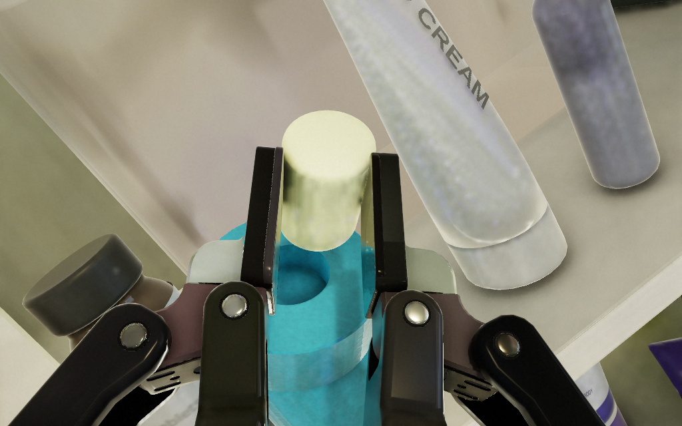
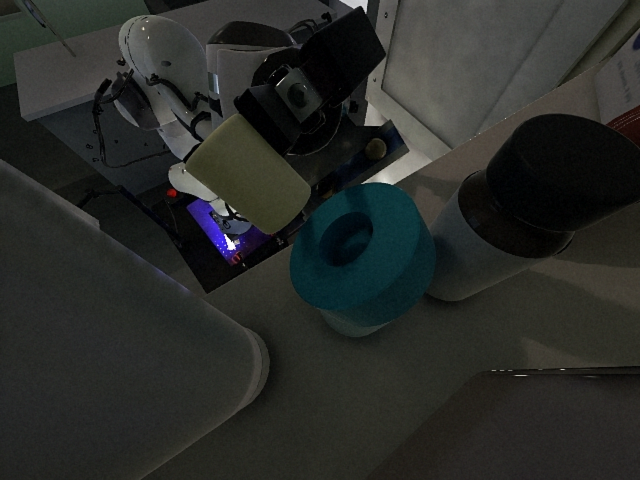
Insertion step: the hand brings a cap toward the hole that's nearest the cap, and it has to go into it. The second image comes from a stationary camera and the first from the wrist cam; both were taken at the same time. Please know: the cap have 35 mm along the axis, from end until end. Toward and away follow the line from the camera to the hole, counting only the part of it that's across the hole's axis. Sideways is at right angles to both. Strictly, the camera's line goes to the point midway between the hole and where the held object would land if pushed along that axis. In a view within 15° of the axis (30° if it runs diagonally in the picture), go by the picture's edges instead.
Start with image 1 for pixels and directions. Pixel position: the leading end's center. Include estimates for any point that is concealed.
[317, 219]
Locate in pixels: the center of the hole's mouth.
[290, 273]
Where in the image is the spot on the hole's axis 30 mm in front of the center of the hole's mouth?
[287, 209]
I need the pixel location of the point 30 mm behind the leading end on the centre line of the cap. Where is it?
[325, 154]
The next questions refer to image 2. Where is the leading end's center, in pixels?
[288, 210]
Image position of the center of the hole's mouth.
[344, 237]
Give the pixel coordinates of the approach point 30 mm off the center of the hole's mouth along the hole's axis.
[302, 194]
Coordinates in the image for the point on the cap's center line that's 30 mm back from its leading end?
[224, 148]
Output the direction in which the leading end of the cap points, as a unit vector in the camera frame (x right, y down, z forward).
[0.63, 0.62, 0.46]
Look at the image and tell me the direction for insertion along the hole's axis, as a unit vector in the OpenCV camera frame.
[0.57, 0.52, 0.64]
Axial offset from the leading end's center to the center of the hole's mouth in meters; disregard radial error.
0.0268 m
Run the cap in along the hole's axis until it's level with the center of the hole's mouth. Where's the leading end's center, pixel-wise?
[326, 245]
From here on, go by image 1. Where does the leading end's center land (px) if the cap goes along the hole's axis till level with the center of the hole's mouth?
[317, 275]
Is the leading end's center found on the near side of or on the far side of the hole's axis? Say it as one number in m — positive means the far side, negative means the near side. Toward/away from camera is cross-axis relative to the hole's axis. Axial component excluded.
-0.0013
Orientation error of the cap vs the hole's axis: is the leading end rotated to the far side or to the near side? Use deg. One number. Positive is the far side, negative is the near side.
+12
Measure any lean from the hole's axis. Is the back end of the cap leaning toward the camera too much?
Yes
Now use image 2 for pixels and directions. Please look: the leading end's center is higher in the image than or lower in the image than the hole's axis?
lower
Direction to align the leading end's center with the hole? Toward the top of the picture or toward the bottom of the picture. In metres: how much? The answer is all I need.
up, 0.0080 m
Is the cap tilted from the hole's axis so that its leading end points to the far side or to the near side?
near side
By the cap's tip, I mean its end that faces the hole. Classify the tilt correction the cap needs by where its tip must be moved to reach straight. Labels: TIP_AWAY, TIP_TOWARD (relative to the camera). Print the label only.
TIP_AWAY
